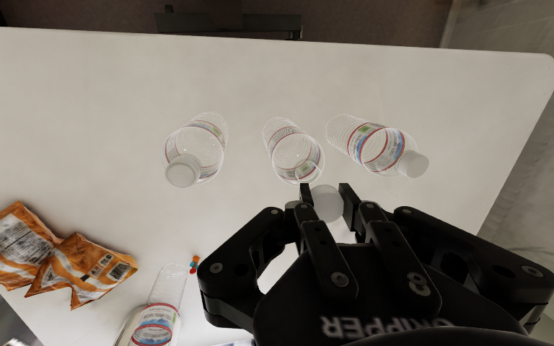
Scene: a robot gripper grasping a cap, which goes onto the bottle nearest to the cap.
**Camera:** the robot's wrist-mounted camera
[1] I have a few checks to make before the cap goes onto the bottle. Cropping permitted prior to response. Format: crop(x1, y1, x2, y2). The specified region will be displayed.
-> crop(260, 140, 360, 240)
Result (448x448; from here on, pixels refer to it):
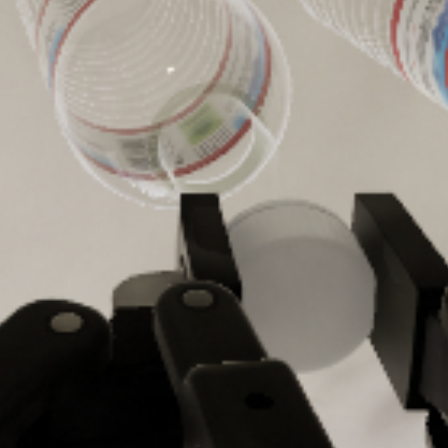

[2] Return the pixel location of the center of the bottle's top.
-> (208, 141)

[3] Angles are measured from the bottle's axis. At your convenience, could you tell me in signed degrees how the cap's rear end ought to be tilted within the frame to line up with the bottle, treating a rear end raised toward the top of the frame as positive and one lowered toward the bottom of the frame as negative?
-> -5°

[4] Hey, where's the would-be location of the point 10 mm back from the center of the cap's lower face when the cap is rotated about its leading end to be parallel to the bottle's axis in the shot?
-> (304, 298)

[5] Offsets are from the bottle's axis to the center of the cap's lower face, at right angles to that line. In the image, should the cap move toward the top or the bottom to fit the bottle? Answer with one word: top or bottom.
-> top

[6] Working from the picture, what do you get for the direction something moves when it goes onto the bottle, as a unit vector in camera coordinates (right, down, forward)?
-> [-0.16, -0.41, 0.90]

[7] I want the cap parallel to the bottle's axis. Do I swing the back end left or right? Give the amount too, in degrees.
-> Right, 12°

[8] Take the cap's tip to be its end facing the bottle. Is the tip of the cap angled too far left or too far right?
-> Too far right

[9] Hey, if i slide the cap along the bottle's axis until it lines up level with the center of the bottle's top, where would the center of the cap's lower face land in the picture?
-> (199, 149)

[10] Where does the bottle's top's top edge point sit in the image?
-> (212, 83)

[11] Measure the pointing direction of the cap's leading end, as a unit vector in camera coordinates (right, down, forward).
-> [0.04, -0.33, 0.94]

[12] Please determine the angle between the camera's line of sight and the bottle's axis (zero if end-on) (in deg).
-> 30°

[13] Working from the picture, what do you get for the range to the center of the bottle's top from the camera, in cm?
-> 21.6 cm

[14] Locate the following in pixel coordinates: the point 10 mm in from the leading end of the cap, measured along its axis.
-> (293, 294)

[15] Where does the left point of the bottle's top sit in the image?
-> (147, 146)

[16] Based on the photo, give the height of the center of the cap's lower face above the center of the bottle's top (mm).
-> 53.9 mm

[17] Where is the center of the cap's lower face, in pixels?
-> (283, 268)
